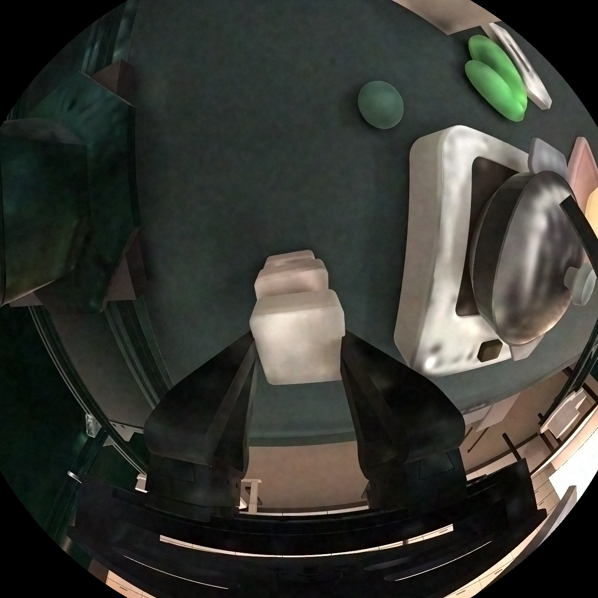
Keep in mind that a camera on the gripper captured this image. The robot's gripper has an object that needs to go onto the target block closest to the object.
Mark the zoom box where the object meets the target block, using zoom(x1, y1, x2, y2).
zoom(250, 230, 410, 390)
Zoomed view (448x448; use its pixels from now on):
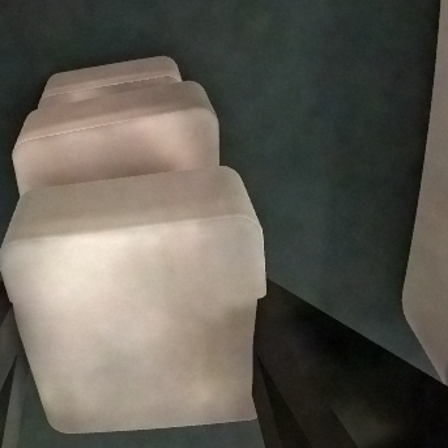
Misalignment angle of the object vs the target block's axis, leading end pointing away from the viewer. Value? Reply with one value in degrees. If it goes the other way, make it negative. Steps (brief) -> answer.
If it were straight, the object would be seen about 32° from end-on
It's seen about 30° from end-on
Its back end leans 32 - 30 = 2° toward the viewer, so its leading end points away from the viewer
Answer: 2
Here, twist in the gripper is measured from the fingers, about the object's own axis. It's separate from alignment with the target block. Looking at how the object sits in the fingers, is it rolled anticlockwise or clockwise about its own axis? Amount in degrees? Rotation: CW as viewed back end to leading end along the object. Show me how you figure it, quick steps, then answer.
Across its leading end, its midline runs from (37, 288) to (248, 260)
Square in the fingers, that would run from (35, 277) to (248, 272)
So it's rolled about 7° anticlockwise
Answer: Anticlockwise, 7 degrees
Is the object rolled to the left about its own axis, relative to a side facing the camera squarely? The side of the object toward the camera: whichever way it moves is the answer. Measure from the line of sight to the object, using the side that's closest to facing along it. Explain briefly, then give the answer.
Across its leading end, its midline runs from (37, 288) to (248, 260)
Square to the camera, that would run from (35, 279) to (248, 270)
So it's rolled about 6° to the left
Answer: Yes
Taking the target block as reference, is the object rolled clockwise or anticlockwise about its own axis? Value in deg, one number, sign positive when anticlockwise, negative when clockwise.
-1
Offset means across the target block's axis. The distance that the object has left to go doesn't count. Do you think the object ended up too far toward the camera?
No
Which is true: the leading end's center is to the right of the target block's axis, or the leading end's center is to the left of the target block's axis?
Right
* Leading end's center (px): (142, 275)
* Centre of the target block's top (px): (124, 214)
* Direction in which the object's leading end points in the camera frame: [-0.01, -0.39, 0.92]
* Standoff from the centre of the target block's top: 15.2 mm
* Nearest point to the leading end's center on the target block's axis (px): (124, 251)
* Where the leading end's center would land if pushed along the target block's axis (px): (139, 236)
